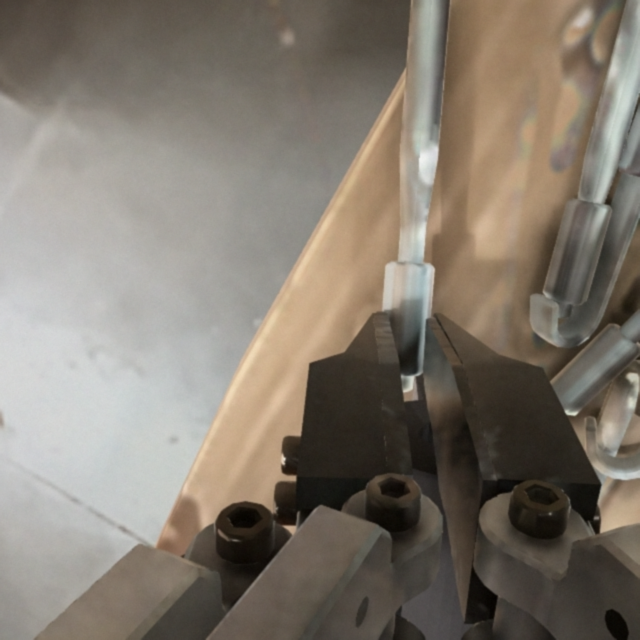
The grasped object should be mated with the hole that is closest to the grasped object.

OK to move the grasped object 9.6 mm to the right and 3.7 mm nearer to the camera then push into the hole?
No. Tilt the grasped object's rear end 9° nearer to the camera, pivoting on its leading end. Then make that move, and guide it straight in.
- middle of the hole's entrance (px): [449, 435]
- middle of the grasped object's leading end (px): [400, 390]
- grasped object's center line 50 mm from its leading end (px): [422, 109]
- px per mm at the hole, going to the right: 5.7
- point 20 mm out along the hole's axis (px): [462, 329]
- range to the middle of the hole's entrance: 13.3 cm
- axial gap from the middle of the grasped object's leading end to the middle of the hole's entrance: 5.8 mm
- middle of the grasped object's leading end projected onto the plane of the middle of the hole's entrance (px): [397, 419]
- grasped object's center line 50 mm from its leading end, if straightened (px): [428, 106]
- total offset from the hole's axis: 10.3 mm
